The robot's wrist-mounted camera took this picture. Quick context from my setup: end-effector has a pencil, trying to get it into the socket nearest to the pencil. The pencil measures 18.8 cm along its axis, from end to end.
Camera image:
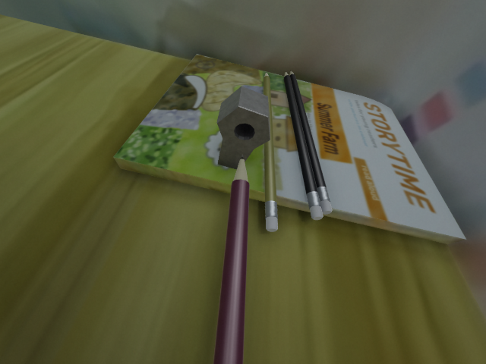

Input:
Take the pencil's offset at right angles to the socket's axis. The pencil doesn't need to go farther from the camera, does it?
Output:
Yes, it does.
